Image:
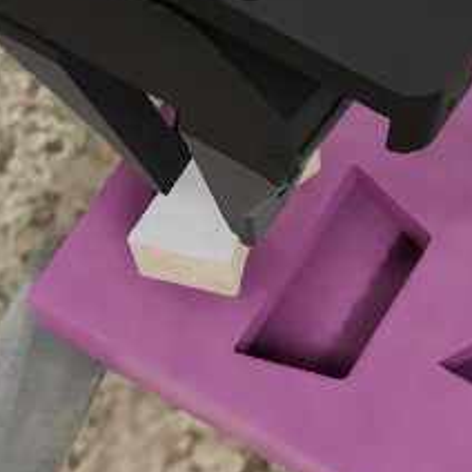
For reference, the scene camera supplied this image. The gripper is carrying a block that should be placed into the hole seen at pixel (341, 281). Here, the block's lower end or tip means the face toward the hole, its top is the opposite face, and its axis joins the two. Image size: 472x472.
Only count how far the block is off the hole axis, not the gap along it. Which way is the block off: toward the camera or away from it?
Away from the camera, 18.1 mm.

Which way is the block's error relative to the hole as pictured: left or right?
Left
